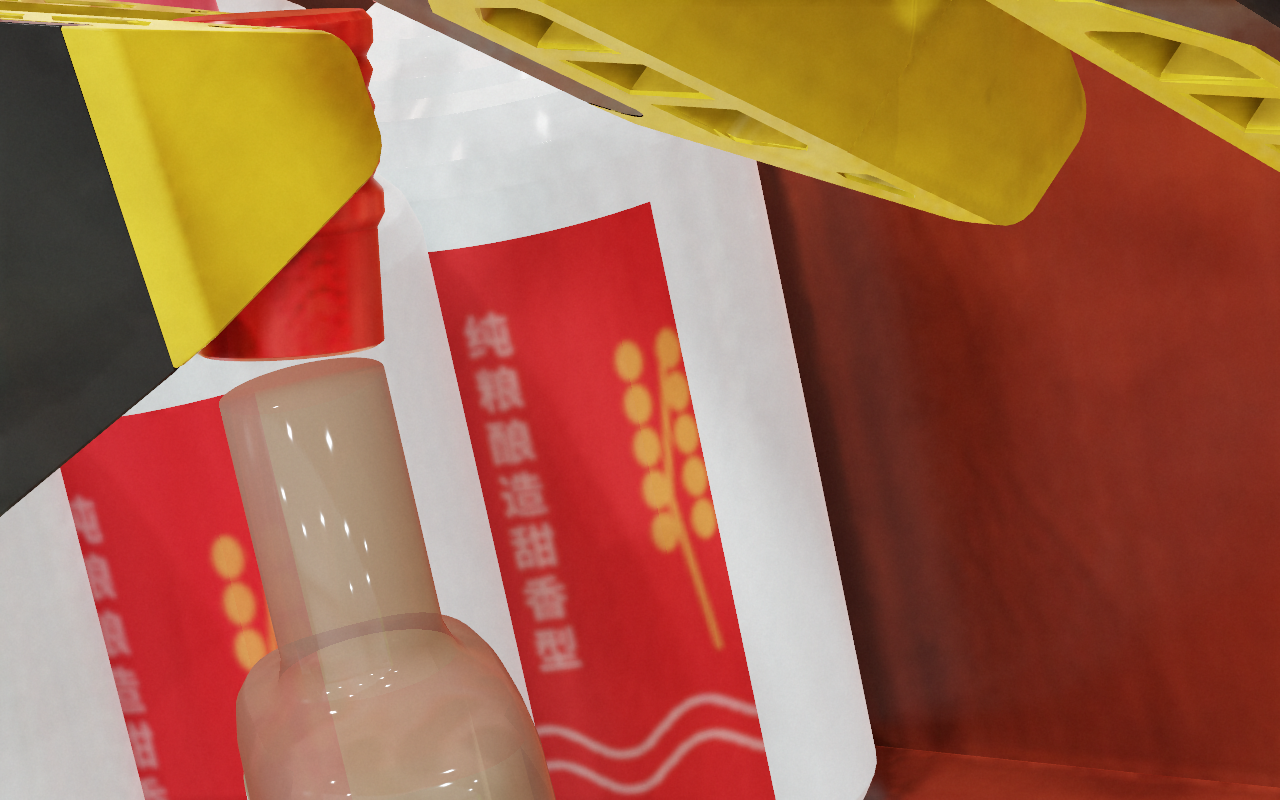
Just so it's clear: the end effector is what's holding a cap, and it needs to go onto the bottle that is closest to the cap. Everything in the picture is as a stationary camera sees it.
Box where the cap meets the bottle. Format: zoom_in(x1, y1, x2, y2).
zoom_in(0, 0, 540, 540)
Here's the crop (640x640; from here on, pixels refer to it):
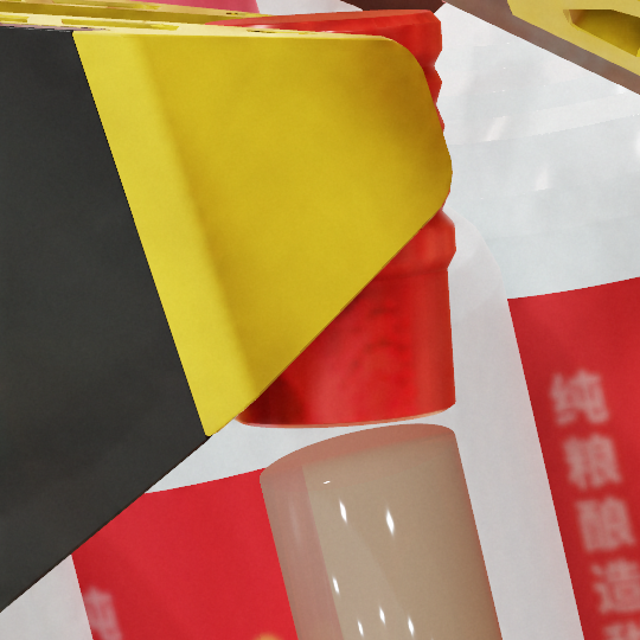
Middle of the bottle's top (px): (357, 457)
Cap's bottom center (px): (343, 414)
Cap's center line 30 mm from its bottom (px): (322, 88)
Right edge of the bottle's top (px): (456, 433)
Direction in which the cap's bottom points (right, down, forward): [0.05, 0.99, 0.13]
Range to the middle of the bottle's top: 46.0 cm
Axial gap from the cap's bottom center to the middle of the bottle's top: 0.0036 m
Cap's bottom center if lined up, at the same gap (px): (348, 419)
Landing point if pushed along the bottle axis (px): (352, 451)

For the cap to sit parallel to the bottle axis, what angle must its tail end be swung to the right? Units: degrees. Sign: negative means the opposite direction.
-10

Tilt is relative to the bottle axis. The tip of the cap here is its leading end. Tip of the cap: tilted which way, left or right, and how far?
10° to the left

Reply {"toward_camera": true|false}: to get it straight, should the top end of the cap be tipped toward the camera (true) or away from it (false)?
{"toward_camera": true}

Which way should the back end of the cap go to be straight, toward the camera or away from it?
Toward the camera, by 8°.

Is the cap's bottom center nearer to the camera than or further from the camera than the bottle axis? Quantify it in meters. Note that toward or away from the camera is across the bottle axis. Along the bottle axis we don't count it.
Further, 0.0022 m
